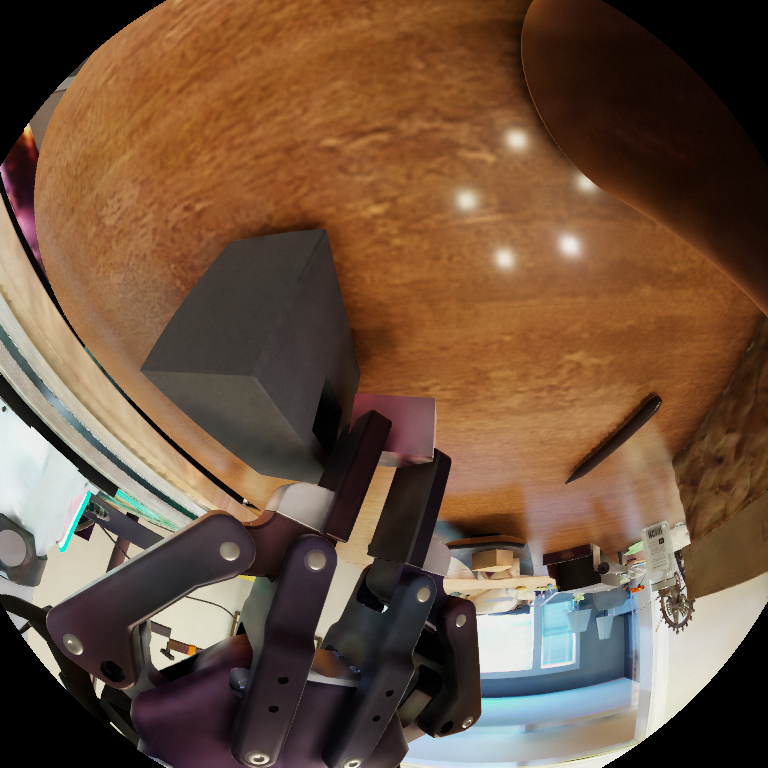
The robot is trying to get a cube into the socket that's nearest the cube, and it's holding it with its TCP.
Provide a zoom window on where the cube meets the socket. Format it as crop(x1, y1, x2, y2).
crop(300, 350, 480, 530)
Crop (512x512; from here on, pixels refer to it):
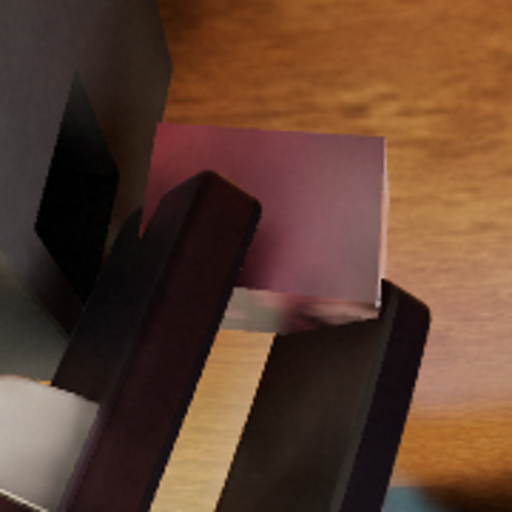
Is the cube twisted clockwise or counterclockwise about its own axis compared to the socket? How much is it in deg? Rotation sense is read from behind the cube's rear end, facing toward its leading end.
Counterclockwise, 6 degrees
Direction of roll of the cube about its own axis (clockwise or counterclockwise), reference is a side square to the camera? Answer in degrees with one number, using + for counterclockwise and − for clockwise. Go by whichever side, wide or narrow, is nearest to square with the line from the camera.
-19
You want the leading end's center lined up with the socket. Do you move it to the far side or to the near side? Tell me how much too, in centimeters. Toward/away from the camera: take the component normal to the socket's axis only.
Near side, 0.78 cm
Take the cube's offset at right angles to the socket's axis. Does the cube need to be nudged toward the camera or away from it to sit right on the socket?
Toward it
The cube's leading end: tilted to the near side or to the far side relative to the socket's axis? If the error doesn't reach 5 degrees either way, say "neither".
neither
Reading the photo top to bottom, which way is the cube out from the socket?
Toward the bottom
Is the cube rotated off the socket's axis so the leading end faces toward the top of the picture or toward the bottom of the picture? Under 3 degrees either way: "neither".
neither
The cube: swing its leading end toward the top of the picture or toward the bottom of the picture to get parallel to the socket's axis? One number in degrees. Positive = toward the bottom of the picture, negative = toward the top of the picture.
0
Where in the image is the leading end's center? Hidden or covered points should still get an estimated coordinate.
[165, 231]
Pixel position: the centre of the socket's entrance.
[82, 198]
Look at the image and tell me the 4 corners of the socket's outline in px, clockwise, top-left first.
[76, 67], [119, 175], [90, 314], [33, 229]
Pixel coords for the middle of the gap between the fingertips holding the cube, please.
[277, 262]
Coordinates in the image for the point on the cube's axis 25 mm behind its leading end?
[373, 244]
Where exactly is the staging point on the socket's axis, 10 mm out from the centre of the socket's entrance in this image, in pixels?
[167, 205]
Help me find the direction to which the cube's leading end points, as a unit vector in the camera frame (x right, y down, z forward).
[-0.99, -0.04, 0.16]
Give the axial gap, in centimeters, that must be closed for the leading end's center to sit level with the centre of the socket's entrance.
0.83 cm
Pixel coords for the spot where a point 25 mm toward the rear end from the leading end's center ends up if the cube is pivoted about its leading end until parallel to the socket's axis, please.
[373, 246]
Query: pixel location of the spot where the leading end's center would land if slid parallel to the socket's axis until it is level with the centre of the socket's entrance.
[99, 225]
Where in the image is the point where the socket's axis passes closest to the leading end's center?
[153, 204]
